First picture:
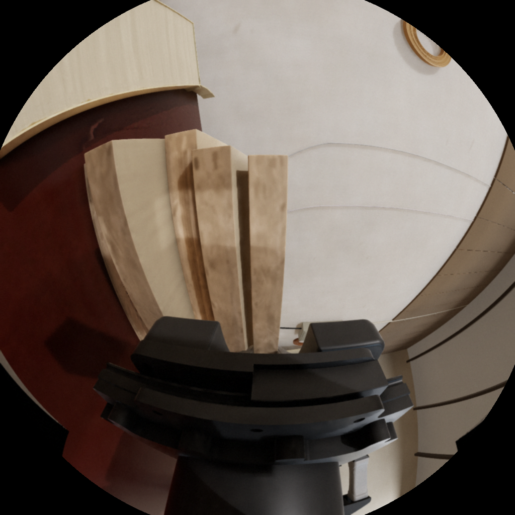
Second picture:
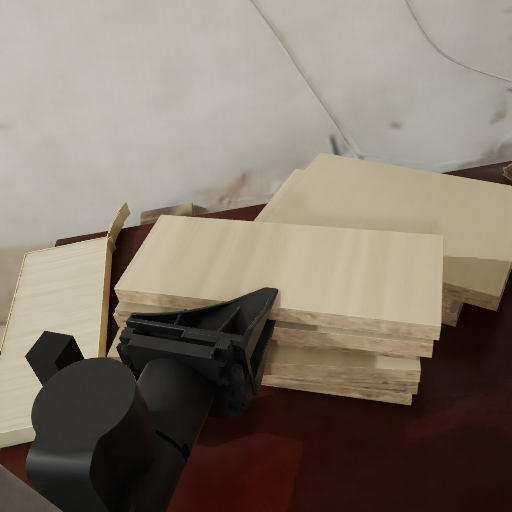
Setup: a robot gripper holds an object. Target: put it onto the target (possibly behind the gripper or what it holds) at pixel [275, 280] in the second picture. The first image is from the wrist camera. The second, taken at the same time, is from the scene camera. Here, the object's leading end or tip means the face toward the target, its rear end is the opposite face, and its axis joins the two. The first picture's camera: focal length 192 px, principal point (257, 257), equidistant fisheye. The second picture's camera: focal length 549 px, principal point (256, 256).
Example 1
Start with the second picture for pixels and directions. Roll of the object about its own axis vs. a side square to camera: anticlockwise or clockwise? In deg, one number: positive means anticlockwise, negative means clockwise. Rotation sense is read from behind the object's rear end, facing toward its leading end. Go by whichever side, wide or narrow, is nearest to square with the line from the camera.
-18
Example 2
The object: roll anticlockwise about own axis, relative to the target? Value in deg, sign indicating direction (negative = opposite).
-1
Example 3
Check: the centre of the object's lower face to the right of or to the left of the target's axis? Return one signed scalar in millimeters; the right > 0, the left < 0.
5.6
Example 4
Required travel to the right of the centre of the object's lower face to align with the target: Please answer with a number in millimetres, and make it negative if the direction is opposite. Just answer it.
-5.6
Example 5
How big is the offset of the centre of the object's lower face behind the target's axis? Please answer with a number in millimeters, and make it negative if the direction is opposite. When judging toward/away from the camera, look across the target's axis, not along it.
2.4
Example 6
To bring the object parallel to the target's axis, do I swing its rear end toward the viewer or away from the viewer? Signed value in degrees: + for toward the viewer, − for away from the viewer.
0
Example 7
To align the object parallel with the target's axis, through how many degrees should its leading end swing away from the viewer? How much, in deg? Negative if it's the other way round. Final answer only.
0
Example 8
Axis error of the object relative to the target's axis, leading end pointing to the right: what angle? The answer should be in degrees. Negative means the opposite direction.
-1
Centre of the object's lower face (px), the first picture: (258, 319)
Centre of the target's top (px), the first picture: (253, 319)
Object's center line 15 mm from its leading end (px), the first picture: (273, 320)
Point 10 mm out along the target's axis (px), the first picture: (264, 319)
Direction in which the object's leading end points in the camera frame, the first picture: [-1.00, -0.02, 0.06]
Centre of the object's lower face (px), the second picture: (280, 275)
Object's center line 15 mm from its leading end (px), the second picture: (279, 263)
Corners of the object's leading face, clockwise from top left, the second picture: (164, 227), (442, 249), (439, 340), (118, 301)
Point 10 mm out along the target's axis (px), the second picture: (274, 272)
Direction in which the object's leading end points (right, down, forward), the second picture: [0.12, 0.75, 0.65]
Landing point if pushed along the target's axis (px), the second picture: (281, 278)
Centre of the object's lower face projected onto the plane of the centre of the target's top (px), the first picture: (254, 319)
